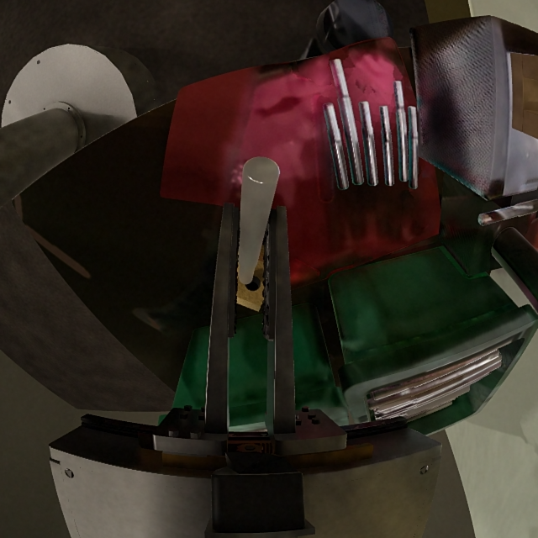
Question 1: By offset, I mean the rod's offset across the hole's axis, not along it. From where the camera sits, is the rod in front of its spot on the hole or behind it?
behind
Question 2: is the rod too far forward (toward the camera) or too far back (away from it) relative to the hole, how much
too far back, 2.4 mm
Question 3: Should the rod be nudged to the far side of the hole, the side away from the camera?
No
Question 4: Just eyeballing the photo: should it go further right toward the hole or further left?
It should go further right.
